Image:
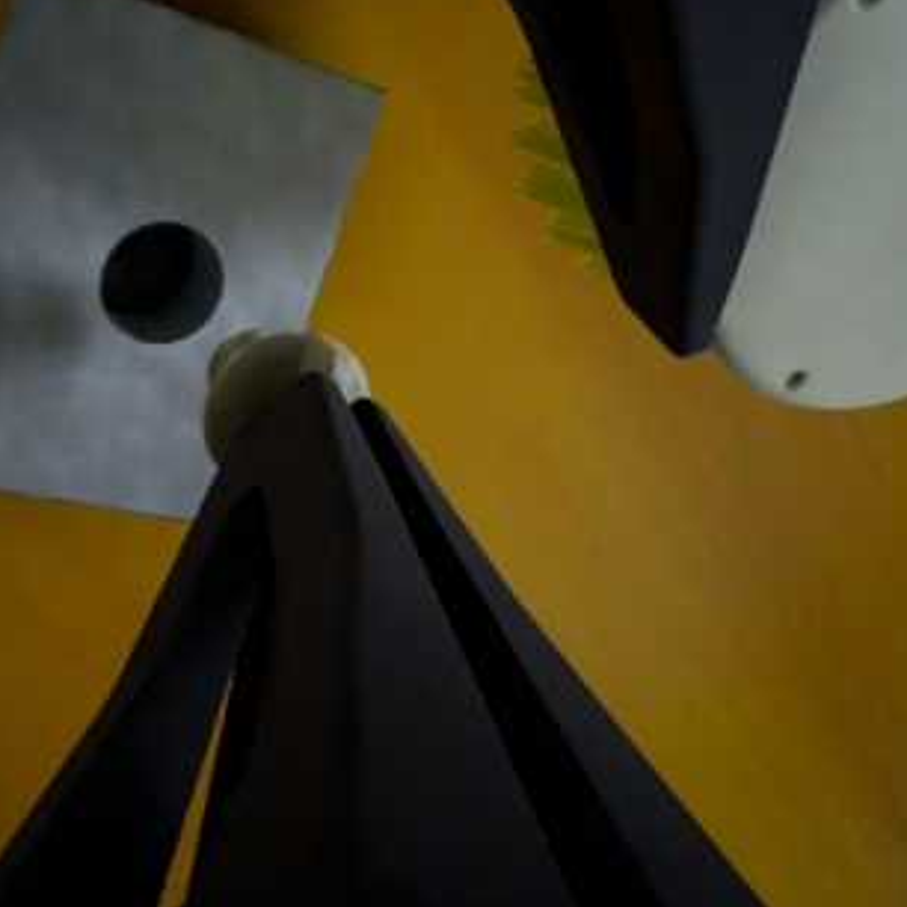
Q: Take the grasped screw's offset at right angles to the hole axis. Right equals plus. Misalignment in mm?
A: 5.4 mm
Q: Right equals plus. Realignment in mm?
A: -5.4 mm
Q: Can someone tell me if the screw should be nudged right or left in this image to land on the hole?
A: It should be nudged left.
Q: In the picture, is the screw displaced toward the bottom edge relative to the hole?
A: Yes
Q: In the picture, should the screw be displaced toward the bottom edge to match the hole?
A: No
